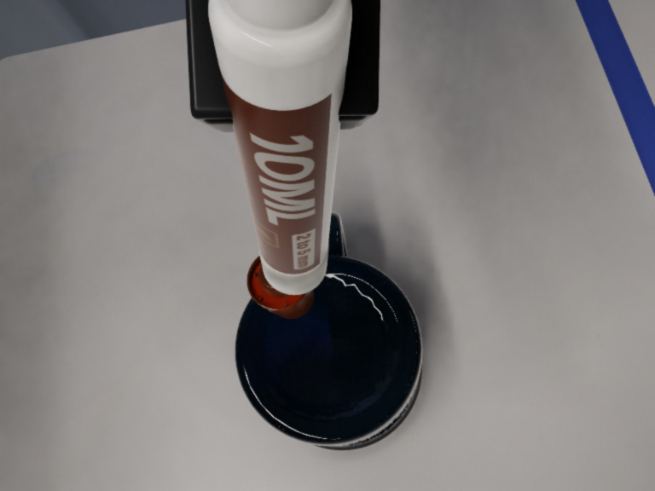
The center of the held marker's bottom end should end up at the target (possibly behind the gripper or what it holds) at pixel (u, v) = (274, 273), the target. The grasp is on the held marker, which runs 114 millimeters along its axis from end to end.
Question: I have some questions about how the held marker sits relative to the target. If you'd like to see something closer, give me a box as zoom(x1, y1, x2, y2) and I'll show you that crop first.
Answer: zoom(240, 200, 360, 320)
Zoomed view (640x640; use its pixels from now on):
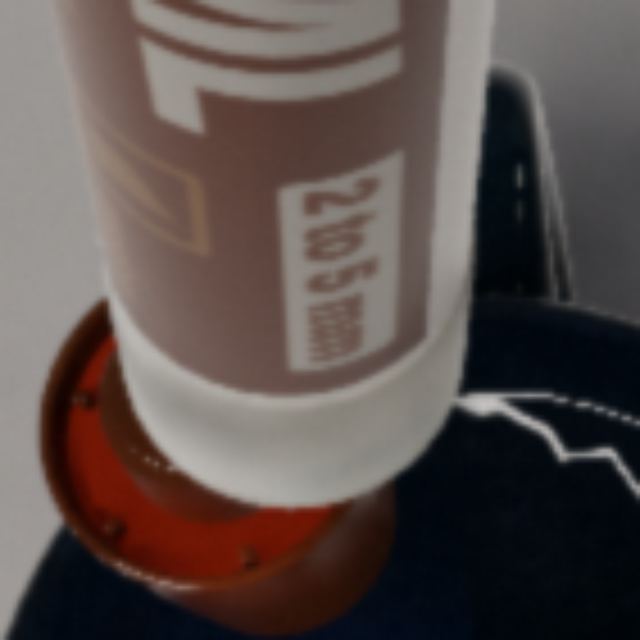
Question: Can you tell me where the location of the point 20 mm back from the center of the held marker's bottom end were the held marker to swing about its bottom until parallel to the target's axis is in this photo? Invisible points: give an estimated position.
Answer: [219, 214]
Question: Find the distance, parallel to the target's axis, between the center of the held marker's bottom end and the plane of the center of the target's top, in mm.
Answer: 2 mm
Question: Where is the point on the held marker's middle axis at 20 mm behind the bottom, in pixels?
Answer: [285, 193]
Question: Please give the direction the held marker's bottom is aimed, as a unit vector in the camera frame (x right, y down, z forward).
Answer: [-0.04, 0.38, 0.92]
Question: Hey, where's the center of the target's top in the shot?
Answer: [187, 390]
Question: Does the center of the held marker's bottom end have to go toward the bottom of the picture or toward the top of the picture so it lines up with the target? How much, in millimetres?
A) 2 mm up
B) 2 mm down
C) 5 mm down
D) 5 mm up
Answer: B
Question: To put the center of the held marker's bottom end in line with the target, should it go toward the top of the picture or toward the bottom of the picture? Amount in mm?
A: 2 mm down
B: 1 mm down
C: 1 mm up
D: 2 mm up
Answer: A
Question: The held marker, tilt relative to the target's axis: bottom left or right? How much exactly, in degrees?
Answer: 9° left
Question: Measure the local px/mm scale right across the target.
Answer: 18.6
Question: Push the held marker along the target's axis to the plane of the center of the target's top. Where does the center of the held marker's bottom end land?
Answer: [301, 358]
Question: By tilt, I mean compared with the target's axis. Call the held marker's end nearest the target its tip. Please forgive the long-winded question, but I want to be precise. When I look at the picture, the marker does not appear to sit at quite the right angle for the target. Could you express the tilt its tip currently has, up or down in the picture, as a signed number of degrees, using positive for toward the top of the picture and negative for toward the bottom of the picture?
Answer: -3°
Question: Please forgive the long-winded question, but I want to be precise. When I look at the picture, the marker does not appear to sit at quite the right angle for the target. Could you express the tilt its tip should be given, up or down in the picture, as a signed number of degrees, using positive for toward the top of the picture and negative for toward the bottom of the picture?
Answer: +3°
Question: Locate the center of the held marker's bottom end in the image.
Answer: [293, 346]
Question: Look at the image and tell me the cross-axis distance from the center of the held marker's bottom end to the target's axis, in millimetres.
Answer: 6
